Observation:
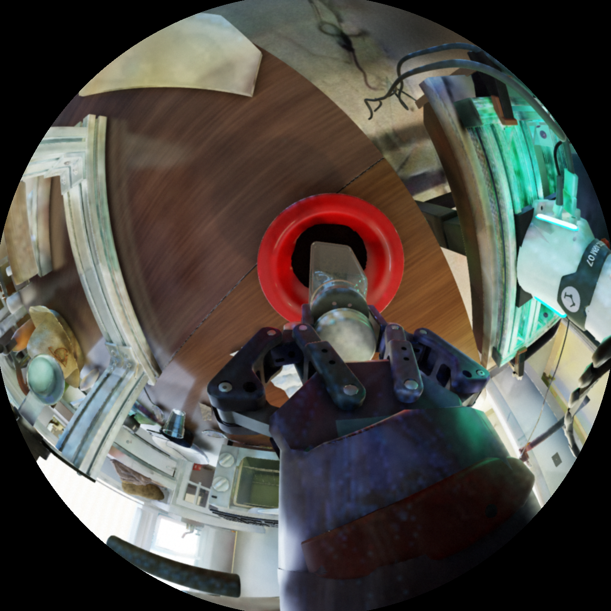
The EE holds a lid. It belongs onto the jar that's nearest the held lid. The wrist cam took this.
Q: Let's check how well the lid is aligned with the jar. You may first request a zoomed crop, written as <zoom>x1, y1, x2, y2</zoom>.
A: <zoom>300, 270, 450, 420</zoom>
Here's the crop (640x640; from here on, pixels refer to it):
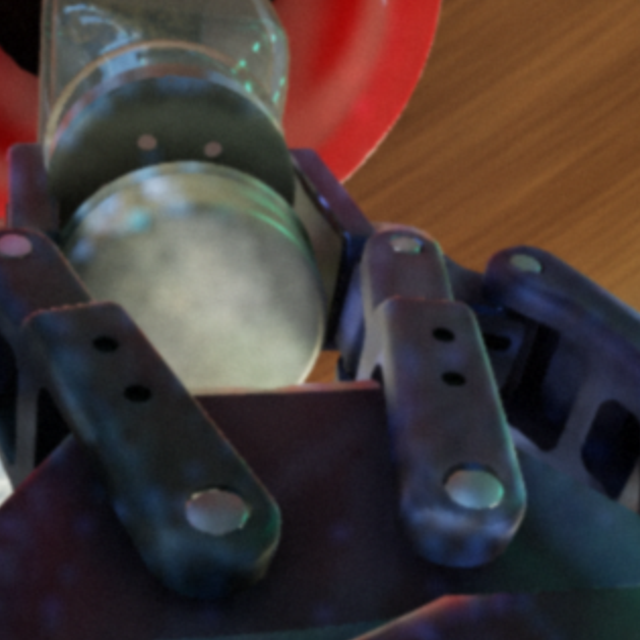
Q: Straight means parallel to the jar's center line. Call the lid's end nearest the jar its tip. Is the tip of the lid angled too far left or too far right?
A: Too far left
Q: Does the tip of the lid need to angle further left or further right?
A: Further right
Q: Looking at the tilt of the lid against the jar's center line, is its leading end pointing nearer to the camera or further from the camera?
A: Further
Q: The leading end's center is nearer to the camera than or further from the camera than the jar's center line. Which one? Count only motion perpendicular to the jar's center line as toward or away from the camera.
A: Further
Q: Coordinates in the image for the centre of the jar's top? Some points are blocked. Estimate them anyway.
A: [173, 200]
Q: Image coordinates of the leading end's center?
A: [185, 290]
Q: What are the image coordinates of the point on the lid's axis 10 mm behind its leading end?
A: [195, 325]
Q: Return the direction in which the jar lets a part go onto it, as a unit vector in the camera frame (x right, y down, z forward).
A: [0.01, -0.50, 0.87]
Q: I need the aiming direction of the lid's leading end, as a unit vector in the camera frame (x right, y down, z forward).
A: [-0.01, -0.41, 0.91]
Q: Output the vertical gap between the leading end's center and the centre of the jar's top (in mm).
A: 5 mm
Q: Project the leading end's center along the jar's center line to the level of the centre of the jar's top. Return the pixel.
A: [181, 272]
